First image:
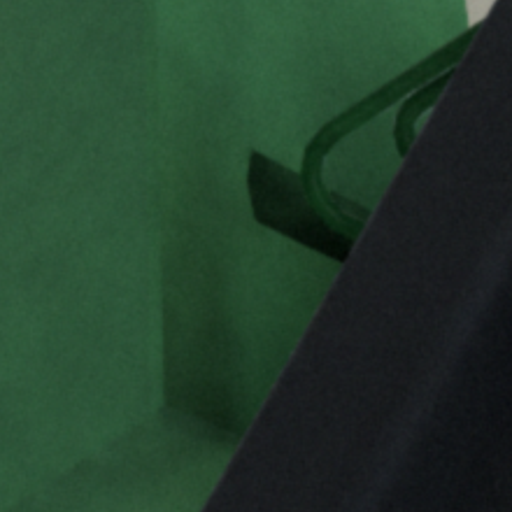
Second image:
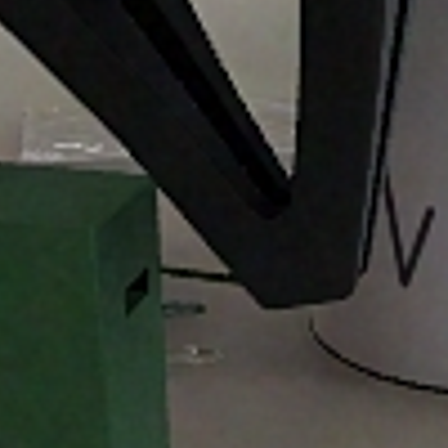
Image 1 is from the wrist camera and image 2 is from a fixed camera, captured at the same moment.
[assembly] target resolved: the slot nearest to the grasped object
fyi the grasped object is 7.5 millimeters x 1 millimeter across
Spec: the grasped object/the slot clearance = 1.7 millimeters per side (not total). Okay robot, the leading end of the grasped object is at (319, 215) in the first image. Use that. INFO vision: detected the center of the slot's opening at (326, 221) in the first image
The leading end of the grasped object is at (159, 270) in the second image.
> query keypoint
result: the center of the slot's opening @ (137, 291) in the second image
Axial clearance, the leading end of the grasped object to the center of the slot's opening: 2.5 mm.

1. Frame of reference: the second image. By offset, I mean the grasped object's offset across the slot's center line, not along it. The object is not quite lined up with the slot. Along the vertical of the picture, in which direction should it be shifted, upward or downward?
Downward
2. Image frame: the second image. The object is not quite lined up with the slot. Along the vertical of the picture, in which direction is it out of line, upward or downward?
Upward
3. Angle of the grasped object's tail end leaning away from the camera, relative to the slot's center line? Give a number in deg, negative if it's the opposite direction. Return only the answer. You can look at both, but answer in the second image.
-2
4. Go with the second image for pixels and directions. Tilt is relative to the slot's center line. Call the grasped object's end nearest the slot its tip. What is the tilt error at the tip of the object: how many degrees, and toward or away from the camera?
2° away from the camera
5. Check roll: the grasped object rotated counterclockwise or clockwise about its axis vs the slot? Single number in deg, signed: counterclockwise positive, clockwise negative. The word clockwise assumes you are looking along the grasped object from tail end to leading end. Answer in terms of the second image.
-27
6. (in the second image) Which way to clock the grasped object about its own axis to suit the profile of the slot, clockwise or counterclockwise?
counterclockwise
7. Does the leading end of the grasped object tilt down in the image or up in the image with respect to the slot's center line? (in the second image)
up
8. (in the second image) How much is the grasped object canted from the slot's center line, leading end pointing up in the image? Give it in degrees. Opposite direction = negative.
+2
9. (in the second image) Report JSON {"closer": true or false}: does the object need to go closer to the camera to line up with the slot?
{"closer": true}
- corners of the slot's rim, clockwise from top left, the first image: (244, 145), (397, 224), (405, 294), (248, 217)
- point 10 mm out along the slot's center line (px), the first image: (469, 124)
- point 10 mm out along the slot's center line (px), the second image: (200, 298)
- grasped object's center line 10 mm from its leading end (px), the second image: (220, 278)
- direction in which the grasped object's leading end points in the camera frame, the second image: [-0.97, -0.14, 0.20]
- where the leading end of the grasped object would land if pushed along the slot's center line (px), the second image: (143, 268)
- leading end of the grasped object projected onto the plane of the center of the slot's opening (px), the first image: (283, 239)
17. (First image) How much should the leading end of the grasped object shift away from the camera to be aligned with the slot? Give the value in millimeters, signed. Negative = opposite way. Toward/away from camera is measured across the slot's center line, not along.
+4
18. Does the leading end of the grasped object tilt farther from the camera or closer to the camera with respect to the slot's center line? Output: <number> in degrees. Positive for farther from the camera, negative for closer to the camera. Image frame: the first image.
-2
